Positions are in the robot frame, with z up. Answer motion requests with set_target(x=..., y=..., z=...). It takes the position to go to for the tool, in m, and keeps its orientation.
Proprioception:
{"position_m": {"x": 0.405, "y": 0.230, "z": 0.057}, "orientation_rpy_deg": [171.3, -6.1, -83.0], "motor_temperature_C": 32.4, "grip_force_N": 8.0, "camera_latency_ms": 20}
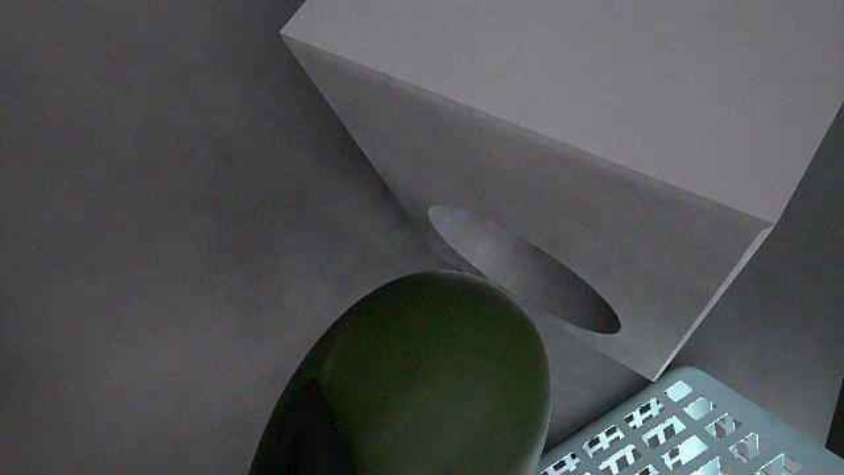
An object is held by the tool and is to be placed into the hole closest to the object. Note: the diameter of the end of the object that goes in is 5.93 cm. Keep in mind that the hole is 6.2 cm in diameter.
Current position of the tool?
{"x": 0.405, "y": 0.230, "z": 0.057}
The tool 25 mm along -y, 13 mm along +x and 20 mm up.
set_target(x=0.418, y=0.205, z=0.077)
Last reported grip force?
8.0 N
